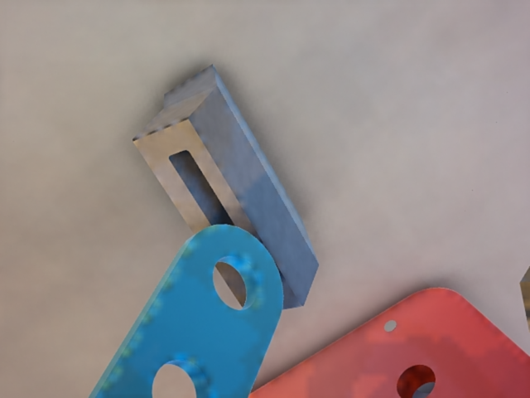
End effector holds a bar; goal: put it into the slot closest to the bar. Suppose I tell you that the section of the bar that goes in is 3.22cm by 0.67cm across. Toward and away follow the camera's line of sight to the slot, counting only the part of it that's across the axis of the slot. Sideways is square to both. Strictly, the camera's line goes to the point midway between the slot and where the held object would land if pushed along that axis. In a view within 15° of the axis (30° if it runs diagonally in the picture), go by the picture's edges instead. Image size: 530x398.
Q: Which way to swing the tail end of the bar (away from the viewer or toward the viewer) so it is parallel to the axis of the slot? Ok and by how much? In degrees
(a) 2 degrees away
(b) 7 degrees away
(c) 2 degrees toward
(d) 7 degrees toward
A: d

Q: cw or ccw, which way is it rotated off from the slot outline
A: ccw

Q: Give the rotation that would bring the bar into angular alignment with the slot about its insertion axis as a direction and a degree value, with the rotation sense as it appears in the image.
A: clockwise 16 deg
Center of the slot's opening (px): (205, 197)
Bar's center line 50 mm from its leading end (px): (179, 386)
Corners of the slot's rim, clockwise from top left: (167, 156), (187, 149), (242, 237), (222, 242)
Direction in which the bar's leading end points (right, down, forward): [0.33, -0.64, 0.69]
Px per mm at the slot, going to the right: 3.3
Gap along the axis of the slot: 7.4 mm
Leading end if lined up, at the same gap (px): (196, 211)
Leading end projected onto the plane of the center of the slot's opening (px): (259, 227)
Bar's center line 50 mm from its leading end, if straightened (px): (181, 373)
